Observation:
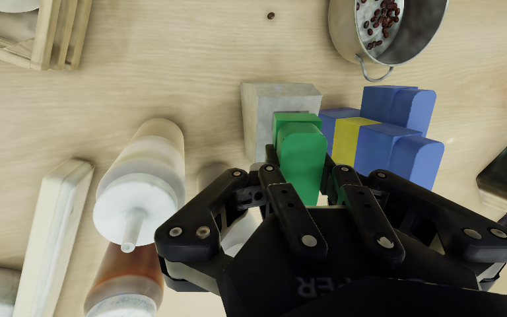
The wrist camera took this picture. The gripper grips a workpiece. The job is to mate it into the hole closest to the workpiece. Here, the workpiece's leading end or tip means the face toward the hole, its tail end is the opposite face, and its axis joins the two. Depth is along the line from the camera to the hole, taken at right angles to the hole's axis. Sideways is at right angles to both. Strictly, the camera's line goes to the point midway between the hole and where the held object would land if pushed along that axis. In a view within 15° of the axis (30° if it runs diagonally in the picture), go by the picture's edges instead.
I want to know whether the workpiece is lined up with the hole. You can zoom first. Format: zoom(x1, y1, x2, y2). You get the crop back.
zoom(180, 60, 370, 250)
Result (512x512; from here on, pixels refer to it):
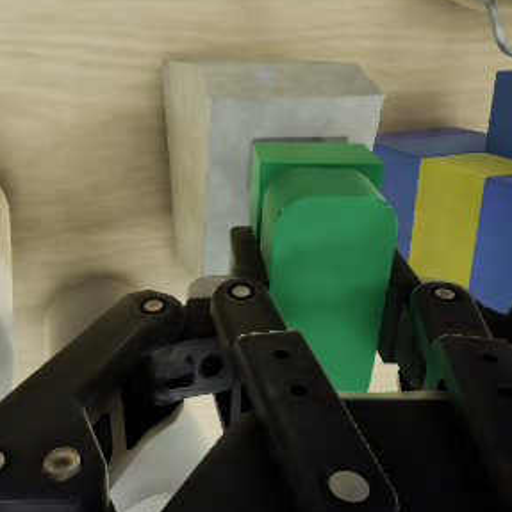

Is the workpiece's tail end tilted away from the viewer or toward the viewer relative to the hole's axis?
Toward

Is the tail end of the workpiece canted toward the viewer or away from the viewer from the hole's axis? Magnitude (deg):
Toward, 13.1 degrees

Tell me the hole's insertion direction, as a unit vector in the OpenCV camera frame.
[-0.11, -0.62, 0.78]

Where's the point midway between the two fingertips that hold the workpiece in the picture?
[303, 256]

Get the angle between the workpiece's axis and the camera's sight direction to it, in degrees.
26.8 degrees

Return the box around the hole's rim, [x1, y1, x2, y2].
[236, 135, 348, 288]

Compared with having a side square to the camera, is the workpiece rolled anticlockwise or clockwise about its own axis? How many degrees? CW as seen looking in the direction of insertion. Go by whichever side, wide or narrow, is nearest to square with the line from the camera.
Clockwise, 23.5 degrees

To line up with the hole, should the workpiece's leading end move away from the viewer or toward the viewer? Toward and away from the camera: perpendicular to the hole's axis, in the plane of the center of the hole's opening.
Away

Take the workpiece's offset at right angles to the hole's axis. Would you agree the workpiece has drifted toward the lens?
Yes

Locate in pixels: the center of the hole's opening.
[287, 218]

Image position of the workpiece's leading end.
[299, 245]
